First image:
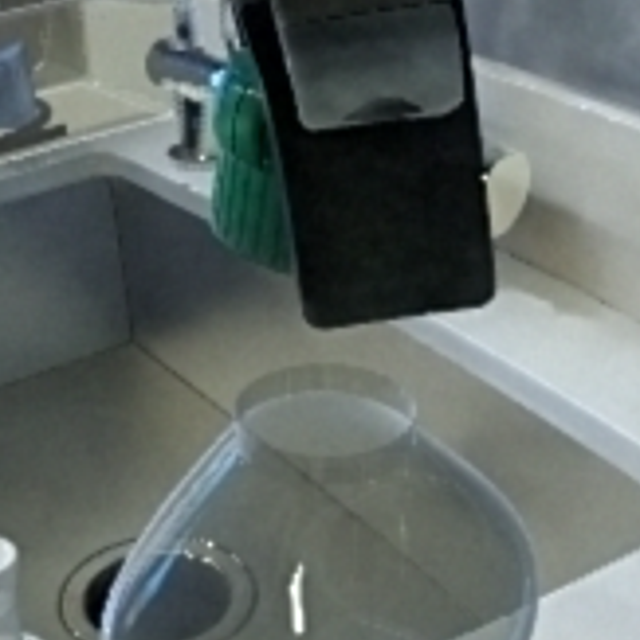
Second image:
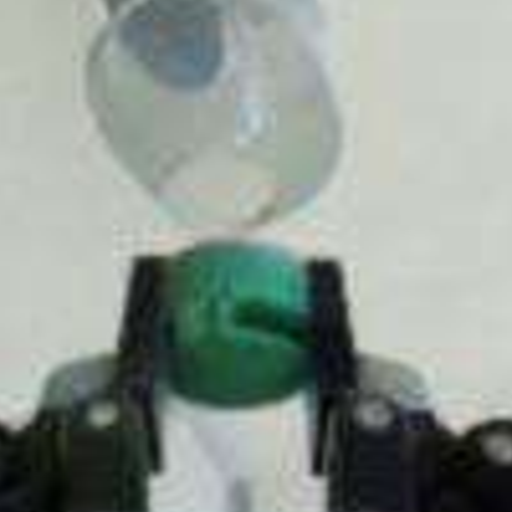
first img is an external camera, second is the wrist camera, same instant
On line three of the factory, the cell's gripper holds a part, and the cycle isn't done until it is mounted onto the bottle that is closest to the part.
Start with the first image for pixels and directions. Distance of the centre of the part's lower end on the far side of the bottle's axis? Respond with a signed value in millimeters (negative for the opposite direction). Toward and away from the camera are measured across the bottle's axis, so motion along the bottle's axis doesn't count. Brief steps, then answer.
The first image: leading end at (331, 236), bottle at (325, 435)
The second image: leading end at (234, 282), bottle at (218, 188)
Let g be the gap along the axis, d the offset away from the first image's camera, and s the offset to the right in the first image
s ≈ 1.7 mm
In the first image it looks 24.1 mm out along the axis: 0.85 g + 0.53 d = 24.1
In the second image it looks 3.2 mm across the axis (right is positive): 0.99 d - 0.11 s = 3.2
Solving: g = 26.2 mm, d = 3.4 mm
Answer: 3.4
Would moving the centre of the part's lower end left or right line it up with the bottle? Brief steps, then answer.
Leading end at (331, 236), bottle at (325, 435)
Gap along the axis ≈ 26.3 mm
Pushed straight on, it lands at (338, 422)
Its miss has a component of 13.0 px right
Scale that way ≈ 7.65 px/mm
Offset = 13.0 / 7.65 = 1.7 mm
Answer: Left
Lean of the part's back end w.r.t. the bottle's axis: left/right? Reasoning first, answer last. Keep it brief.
Leading end at (331, 236)
10 mm back along its center line: (343, 159)
If it were straight, that would be at (327, 158)
The difference has a component of 15.7 px right
At about 8.53 px/mm, that's 15.7 / 8.53 = 1.8 mm
Its back end leans asin(1.8 / 10) = 10° that way, so its leading end points left
Answer: Right
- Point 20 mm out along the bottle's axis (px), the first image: (320, 295)
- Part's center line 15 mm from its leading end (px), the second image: (234, 350)
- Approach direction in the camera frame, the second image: [-0.02, -0.70, 0.71]
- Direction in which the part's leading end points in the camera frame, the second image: [0.00, -0.82, 0.57]
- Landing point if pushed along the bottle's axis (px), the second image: (232, 195)
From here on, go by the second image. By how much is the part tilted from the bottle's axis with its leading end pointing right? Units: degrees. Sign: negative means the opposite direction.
1
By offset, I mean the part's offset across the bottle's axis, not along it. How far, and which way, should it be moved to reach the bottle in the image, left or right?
3.2 mm left
